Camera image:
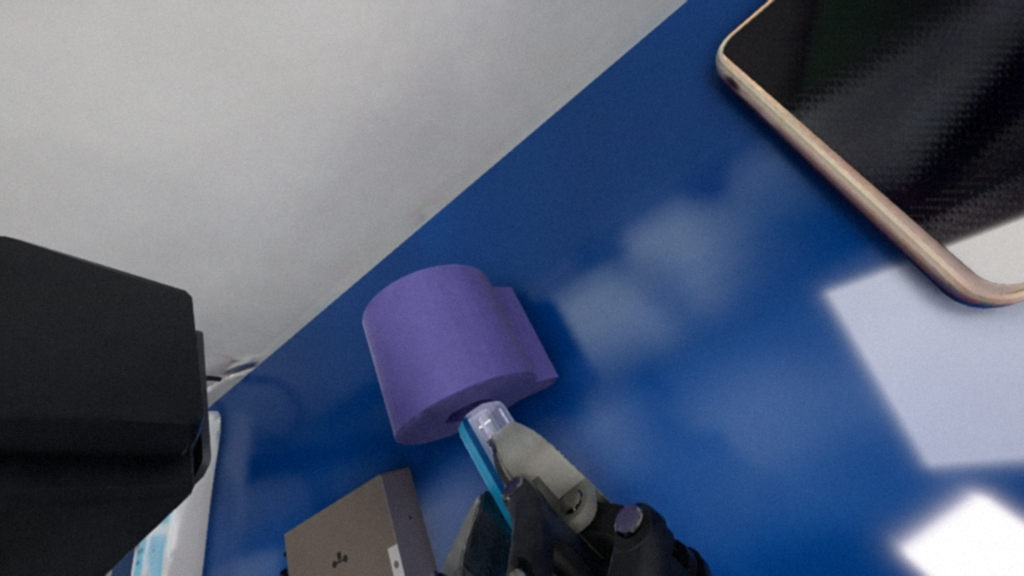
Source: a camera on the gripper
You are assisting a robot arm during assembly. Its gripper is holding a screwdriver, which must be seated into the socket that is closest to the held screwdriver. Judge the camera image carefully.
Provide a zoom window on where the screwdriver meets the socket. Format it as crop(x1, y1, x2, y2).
crop(410, 370, 510, 470)
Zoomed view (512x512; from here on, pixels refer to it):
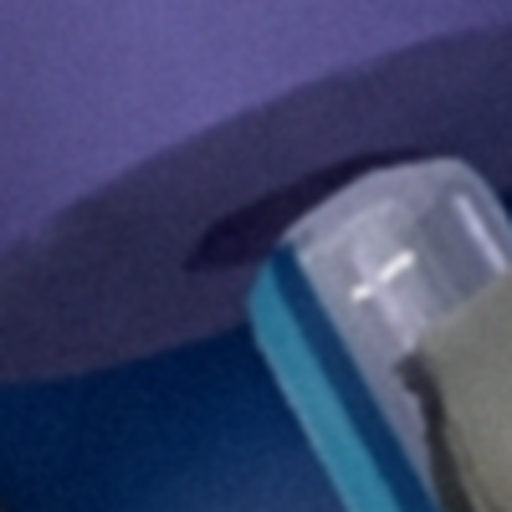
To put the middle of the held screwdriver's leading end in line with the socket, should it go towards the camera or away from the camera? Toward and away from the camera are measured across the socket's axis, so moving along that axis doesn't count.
Away
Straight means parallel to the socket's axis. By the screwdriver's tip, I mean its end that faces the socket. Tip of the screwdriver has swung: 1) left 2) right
1
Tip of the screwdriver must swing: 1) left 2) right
2
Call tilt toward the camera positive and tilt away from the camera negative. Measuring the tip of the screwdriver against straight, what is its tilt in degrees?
-3°
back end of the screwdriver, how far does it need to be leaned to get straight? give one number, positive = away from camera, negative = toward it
+3°
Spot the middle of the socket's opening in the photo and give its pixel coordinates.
(309, 210)
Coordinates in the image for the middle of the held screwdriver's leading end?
(344, 211)
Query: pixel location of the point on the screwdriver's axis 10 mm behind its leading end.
(402, 310)
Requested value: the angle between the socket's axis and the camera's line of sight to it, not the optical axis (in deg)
76°
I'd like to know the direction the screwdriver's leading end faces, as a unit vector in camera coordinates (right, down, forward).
[-0.54, -0.70, 0.46]
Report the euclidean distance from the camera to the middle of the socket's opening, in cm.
19.2 cm
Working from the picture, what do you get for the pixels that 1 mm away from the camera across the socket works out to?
2.6
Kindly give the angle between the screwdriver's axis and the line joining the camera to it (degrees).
74°
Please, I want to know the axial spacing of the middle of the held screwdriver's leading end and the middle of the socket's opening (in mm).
3.7 mm
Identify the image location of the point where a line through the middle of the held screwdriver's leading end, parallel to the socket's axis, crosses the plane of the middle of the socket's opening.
(328, 172)
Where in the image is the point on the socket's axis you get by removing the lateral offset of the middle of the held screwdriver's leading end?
(324, 248)
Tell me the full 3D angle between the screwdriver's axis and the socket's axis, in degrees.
9°
